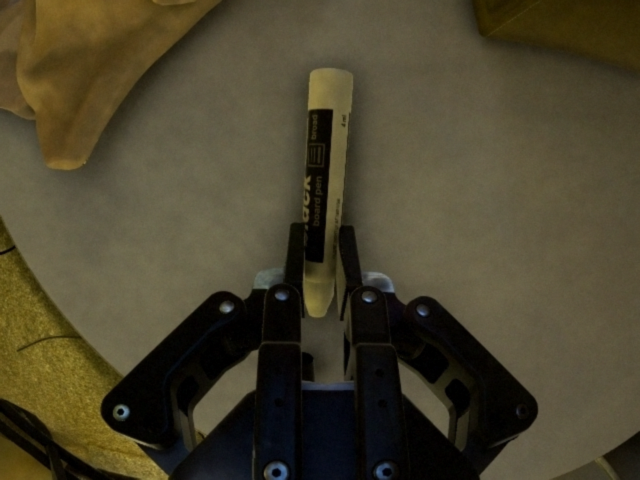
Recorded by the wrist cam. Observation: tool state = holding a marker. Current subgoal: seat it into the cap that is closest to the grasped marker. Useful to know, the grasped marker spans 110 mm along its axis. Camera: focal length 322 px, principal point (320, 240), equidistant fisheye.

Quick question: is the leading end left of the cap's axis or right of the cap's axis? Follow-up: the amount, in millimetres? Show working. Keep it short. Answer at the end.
Leading end at (316, 313), cap at (299, 359)
Gap along the axis ≈ 28.5 mm
Pushed straight in, it lands at (315, 362)
Its miss has a component of 16.0 px right
Scale that way ≈ 1.93 px/mm
Offset = 16.0 / 1.93 = 8.3 mm
Final answer: Right, 8.3 mm
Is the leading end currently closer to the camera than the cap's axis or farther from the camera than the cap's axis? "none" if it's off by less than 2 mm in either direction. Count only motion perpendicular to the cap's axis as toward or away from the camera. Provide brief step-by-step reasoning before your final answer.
Leading end at (316, 313), cap at (299, 359)
Gap along the axis ≈ 28.5 mm
Pushed straight in, it lands at (315, 362)
Its miss has a component of 2.9 px closer to the camera
Scale that way ≈ 1.05 px/mm
Offset = 2.9 / 1.05 = 2.8 mm
Final answer: Closer
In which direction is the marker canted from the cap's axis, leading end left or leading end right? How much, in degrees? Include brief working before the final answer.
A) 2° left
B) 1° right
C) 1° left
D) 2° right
Leading end at (316, 313)
50 mm back along its center line: (323, 209)
If it were straight, that would be at (319, 209)
The difference has a component of 3.6 px right
At about 2.29 px/mm, that's 3.6 / 2.29 = 1.6 mm
Its tail end leans asin(1.6 / 50) = 2° that way, so its leading end points left
Final answer: A
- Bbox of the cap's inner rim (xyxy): [285, 352, 313, 367]
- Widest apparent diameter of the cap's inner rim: 27 px
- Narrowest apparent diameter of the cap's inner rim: 15 px
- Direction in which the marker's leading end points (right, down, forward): [-0.06, 0.97, 0.24]
